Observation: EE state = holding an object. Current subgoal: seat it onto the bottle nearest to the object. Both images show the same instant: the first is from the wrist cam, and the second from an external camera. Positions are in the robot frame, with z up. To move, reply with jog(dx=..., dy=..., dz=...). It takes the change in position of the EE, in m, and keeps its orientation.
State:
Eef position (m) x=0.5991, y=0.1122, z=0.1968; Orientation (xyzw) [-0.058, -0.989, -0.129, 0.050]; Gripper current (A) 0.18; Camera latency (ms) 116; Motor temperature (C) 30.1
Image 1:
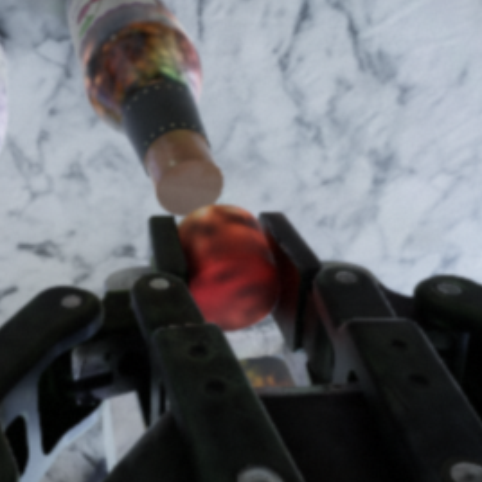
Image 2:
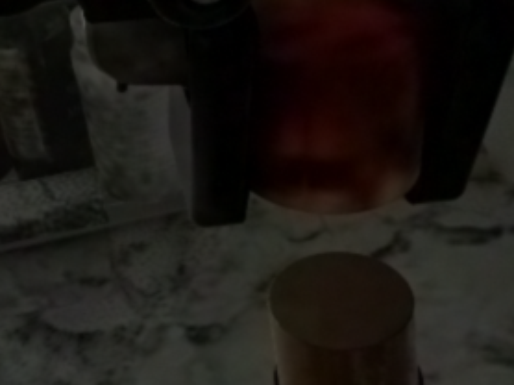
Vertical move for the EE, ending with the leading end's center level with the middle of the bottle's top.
jog(dx=0.0000, dy=0.0000, dz=-0.0260)
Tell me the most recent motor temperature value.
30.1 C
